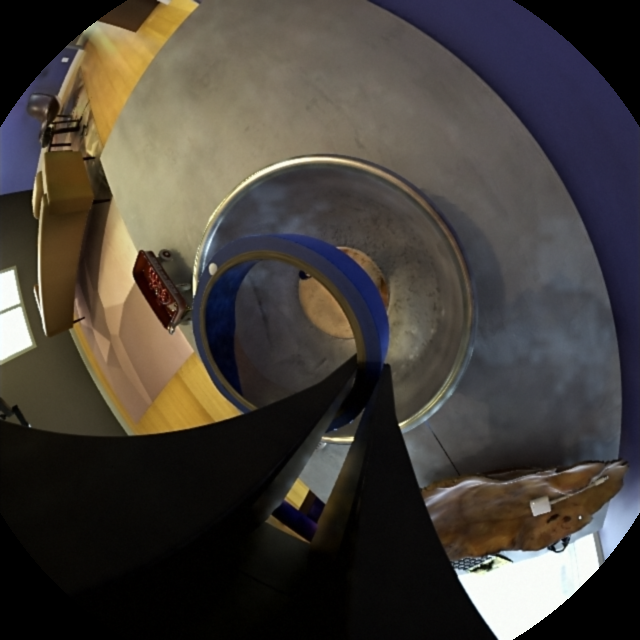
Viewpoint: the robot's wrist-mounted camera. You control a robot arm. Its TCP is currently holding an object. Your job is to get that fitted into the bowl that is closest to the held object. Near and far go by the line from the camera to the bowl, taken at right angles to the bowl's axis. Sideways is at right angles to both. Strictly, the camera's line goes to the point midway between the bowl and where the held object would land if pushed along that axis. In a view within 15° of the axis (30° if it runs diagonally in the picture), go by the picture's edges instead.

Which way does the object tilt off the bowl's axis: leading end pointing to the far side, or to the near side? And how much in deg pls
far side, 0.4°
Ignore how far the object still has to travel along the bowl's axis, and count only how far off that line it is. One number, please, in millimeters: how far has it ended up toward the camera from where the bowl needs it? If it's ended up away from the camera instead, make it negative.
+7.2 mm
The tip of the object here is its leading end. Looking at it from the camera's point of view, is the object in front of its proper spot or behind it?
front
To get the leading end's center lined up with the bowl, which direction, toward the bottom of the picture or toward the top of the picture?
down
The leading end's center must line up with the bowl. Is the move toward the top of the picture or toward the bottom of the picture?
down
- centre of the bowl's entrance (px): (307, 323)
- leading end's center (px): (292, 330)
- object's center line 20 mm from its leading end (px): (272, 346)
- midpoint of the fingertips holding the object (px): (370, 362)
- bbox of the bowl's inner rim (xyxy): [199, 163, 468, 439]
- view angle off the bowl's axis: 31.5°
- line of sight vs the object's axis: 34.6°
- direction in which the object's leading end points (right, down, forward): [0.36, -0.31, 0.88]
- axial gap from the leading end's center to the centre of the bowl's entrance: 27.1 mm
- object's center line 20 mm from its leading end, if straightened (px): (272, 346)
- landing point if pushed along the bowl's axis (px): (313, 314)
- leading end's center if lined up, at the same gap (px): (286, 340)
